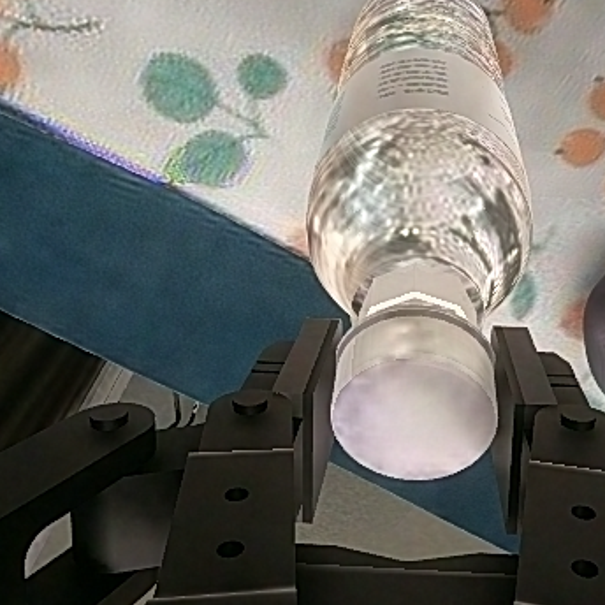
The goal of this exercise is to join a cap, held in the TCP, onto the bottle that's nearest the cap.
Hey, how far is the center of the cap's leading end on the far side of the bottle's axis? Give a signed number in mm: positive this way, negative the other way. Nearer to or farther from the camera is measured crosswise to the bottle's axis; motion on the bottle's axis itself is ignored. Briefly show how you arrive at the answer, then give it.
Leading end at x=415, y=370, bottle at x=416, y=342
Gap along the axis ≈ 13.3 mm
Pushed straight on, it lands at x=415, y=327
Its miss has a component of 14.6 px closer to the camera
Scale that way ≈ 3.82 px/mm
Offset = 14.6 / 3.82 = 3.8 mm
Answer: -3.8
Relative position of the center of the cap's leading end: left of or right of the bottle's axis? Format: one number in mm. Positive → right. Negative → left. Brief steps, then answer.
Leading end at x=415, y=370, bottle at x=416, y=342
Gap along the axis ≈ 13.3 mm
Pushed straight on, it lands at x=415, y=327
Its miss has a component of 1.0 px left
Scale that way ≈ 4.79 px/mm
Offset = 1.0 / 4.79 = 0.2 mm
Answer: -0.2
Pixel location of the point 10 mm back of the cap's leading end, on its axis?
x=413, y=407
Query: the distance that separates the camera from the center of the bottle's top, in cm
16.5 cm
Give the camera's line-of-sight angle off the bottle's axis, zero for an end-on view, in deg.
39 degrees
